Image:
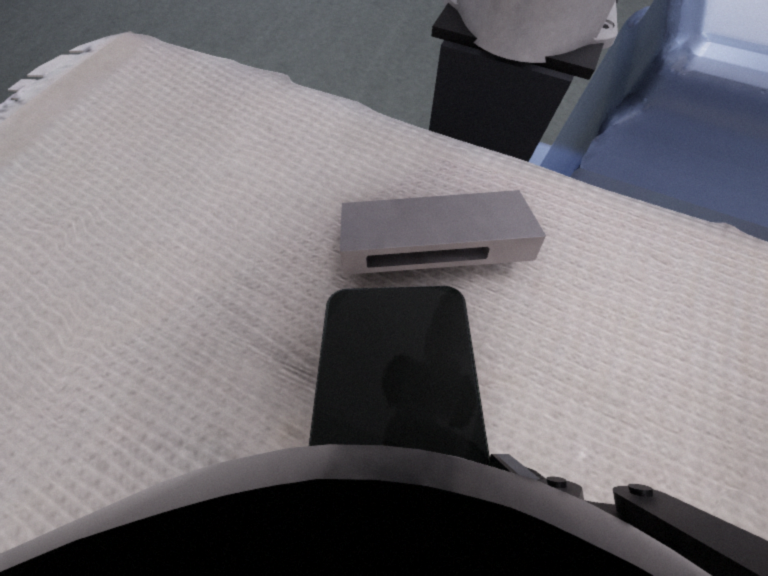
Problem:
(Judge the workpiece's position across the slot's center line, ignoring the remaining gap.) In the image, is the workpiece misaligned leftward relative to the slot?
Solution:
Yes
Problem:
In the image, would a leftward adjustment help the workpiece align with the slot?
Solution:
No
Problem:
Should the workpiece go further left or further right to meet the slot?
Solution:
right
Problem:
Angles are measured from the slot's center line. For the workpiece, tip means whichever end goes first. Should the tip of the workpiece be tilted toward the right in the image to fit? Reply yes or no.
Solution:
no
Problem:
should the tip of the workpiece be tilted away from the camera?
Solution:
yes
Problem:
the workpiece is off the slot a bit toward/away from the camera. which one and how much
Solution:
toward, 10 mm
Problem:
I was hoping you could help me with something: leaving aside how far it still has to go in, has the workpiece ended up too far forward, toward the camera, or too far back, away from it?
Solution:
forward
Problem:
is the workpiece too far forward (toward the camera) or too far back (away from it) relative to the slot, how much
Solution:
too far forward, 10 mm
